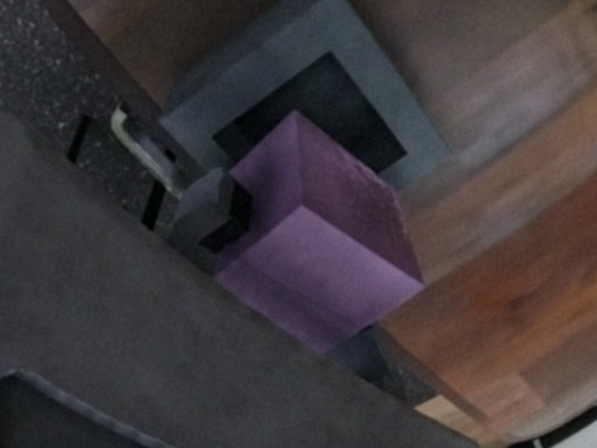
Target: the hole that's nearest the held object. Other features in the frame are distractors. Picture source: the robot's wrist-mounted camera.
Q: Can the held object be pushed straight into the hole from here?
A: No. Tilt the held object's rear end 3° right and 3° to the near side, pivoting on its leading end. Roll it 11° clockwise, as seen from its rear end. Move the held object 8.3 mm right and 15.4 mm to the near side. Then guide it straight in.
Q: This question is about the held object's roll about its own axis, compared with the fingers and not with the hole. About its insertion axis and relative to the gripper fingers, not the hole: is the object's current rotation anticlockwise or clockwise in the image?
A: anticlockwise
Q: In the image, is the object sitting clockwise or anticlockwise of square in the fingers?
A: anticlockwise
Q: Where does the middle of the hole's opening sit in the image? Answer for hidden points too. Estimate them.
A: (312, 146)
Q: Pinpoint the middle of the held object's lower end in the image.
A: (297, 193)
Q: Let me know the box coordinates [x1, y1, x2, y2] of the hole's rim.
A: [210, 49, 408, 226]
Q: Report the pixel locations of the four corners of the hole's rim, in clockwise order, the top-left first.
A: (210, 137), (330, 49), (408, 153), (297, 226)
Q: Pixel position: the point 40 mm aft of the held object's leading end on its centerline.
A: (303, 275)
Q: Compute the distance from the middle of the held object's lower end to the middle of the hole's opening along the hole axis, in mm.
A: 4.7 mm
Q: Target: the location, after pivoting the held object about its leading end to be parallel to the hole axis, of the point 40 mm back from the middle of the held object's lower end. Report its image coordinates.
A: (309, 268)
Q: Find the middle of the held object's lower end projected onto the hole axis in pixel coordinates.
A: (314, 153)
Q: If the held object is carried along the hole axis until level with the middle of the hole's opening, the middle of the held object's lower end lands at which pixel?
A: (296, 186)
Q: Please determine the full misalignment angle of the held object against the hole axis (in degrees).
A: 5°
